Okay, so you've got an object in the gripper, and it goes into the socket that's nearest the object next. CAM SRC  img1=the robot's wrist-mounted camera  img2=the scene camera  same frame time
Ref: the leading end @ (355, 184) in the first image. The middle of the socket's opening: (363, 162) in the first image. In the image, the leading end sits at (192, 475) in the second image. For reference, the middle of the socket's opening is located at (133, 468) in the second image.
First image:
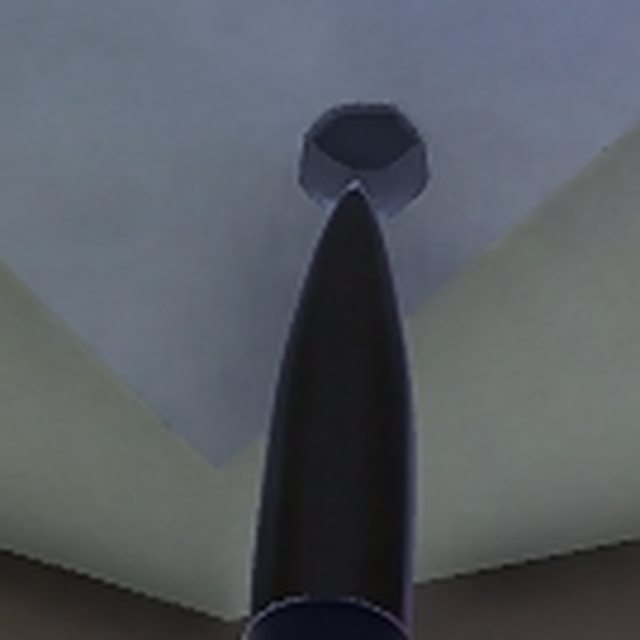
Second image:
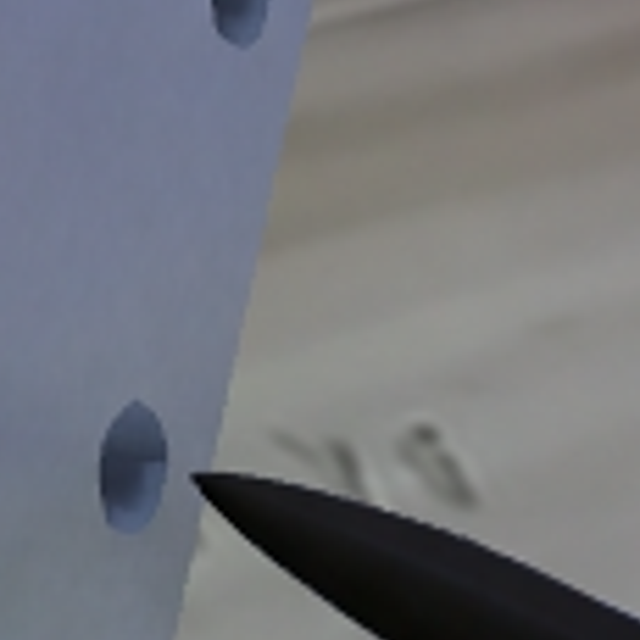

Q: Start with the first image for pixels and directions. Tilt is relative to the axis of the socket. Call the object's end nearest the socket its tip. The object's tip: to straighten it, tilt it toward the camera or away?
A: Away, by 23°.
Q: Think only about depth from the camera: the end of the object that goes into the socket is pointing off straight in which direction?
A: Toward the camera
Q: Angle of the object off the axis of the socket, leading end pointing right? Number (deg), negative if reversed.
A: 1
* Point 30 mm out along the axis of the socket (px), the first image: (357, 356)
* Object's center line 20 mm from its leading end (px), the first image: (341, 427)
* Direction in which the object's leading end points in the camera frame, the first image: [0.05, -0.65, 0.76]
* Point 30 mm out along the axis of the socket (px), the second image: (572, 512)
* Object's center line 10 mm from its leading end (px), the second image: (331, 545)
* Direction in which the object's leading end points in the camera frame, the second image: [-0.86, -0.45, 0.23]
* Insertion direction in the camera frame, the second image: [-0.87, -0.13, 0.47]
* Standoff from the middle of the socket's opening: 4.6 mm
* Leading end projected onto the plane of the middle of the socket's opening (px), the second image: (129, 469)
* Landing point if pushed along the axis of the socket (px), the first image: (356, 159)
